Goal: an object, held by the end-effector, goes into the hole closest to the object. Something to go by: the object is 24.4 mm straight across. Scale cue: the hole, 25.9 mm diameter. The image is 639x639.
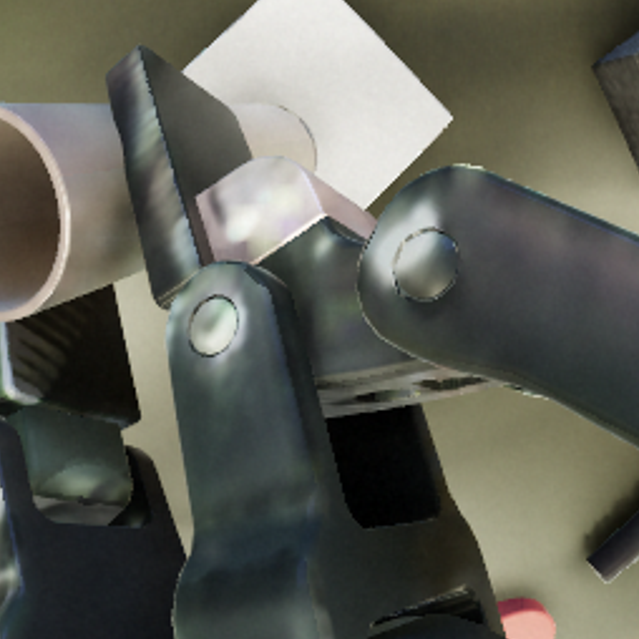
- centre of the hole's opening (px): x=261, y=158
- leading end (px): x=261, y=159
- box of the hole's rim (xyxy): [204, 101, 317, 214]
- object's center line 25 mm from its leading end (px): x=216, y=169
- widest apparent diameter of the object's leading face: 109 px
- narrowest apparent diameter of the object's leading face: 102 px

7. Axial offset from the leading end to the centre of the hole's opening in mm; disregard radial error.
Hard to tell when looking along the axis: probably 2 to 19 mm. A look from the side would settle it.
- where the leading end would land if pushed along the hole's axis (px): x=260, y=159

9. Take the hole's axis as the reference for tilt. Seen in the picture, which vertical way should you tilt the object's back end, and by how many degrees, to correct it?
Up, 3.0°

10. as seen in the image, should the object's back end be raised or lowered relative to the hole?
it should be raised.

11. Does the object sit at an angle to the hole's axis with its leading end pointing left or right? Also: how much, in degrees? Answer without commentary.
23.9° right

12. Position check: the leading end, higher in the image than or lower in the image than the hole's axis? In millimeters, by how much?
0.2 mm lower
